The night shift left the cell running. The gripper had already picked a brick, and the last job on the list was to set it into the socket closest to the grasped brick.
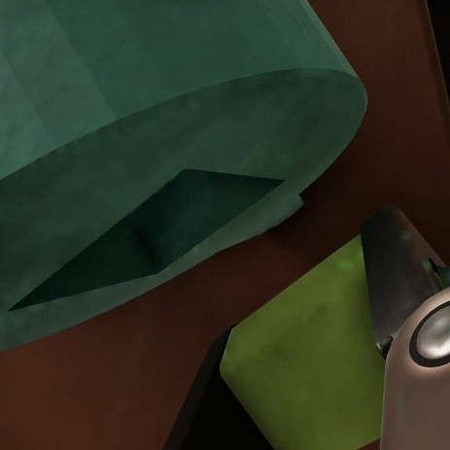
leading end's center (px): [308, 272]
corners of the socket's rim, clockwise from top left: [5, 312], [185, 168], [286, 180], [158, 273]
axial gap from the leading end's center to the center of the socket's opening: 18 mm
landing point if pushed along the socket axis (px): [255, 186]
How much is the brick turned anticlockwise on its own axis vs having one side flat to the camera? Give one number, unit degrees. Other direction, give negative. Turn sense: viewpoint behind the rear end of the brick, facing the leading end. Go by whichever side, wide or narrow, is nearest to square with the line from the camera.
26
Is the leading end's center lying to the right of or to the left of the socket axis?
right
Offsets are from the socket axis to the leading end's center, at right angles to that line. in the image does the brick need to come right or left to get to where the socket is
left
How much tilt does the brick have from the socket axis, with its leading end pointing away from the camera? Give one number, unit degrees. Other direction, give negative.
-1
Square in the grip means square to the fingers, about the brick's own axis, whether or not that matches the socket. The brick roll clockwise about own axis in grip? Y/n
no
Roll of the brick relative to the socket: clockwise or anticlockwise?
anticlockwise
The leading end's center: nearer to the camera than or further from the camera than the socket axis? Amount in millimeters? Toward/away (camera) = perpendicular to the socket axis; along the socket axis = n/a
1 mm further
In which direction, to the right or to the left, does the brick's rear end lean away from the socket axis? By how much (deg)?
4 degrees right
